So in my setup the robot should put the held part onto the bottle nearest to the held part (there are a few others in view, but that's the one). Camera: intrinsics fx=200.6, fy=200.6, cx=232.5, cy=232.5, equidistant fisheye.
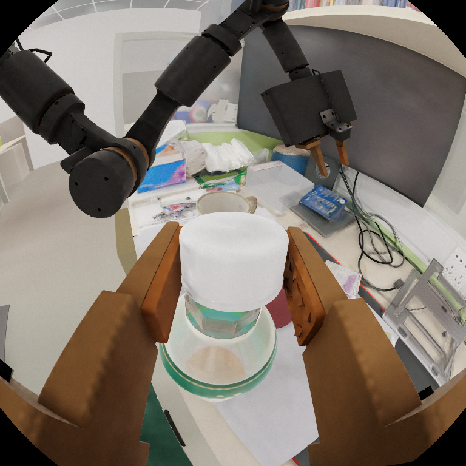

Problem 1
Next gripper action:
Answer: Tilt the held part's rear end 5.1° right and 15.4° toward the camera, pivoting on its leading end. Move the held part 2 mm left and 2 mm toward the camera. Then slide it straight on.

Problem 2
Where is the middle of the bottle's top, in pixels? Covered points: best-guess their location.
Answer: (224, 290)

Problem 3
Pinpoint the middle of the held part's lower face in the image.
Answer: (232, 276)

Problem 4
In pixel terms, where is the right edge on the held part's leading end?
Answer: (281, 279)

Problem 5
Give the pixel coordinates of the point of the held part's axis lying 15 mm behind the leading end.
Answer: (234, 231)

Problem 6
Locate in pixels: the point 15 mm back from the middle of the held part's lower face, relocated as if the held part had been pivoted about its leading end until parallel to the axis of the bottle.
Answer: (238, 240)

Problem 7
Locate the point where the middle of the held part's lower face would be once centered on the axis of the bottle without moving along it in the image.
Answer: (225, 282)

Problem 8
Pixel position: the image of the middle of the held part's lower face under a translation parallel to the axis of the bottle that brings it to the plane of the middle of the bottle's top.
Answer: (230, 284)
